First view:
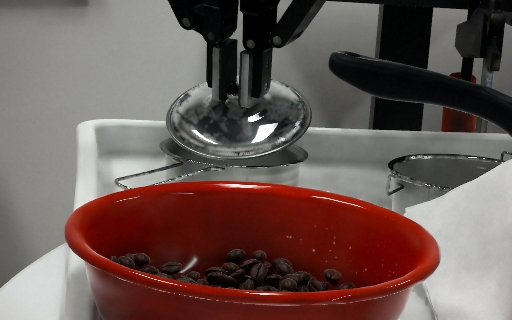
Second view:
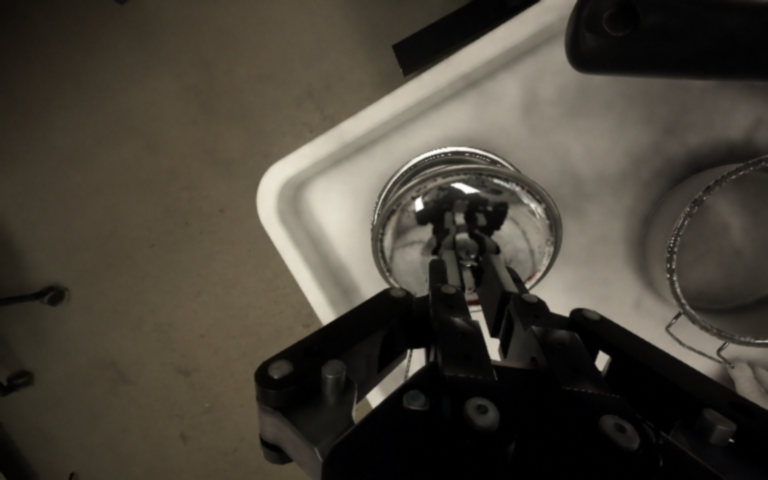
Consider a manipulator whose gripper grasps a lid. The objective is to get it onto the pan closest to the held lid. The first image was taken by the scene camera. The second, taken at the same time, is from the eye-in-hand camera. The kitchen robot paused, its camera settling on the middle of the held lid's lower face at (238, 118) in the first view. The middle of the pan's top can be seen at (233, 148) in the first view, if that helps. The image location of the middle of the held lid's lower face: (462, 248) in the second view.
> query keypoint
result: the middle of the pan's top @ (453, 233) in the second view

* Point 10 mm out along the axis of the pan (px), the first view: (234, 134)
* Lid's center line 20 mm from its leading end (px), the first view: (237, 92)
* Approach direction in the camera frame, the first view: [-0.07, 0.97, 0.23]
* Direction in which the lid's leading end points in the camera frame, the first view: [0.05, 0.80, 0.60]
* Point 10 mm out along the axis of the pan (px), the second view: (455, 237)
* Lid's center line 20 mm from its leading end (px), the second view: (467, 273)
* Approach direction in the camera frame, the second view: [0.14, -0.20, 0.97]
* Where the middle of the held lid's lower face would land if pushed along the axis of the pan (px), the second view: (459, 239)
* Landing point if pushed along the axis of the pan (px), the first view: (236, 150)

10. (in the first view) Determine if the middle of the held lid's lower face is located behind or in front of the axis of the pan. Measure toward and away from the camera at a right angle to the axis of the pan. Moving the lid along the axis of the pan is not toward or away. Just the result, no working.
In front

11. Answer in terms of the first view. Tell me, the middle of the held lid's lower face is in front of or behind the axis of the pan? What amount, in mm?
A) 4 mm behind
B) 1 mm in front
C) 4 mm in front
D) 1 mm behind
C

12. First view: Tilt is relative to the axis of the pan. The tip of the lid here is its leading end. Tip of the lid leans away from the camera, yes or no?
Yes

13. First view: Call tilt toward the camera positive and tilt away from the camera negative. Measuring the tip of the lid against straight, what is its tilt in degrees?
-24°

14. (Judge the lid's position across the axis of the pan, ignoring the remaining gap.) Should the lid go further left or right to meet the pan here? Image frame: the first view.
left

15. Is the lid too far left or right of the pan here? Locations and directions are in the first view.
right

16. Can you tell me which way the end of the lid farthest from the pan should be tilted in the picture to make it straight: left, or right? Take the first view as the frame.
Right

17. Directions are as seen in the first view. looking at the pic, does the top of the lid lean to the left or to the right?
left

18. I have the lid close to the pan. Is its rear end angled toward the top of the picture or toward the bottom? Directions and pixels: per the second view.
Bottom

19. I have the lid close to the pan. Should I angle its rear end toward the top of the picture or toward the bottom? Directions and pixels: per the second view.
Top
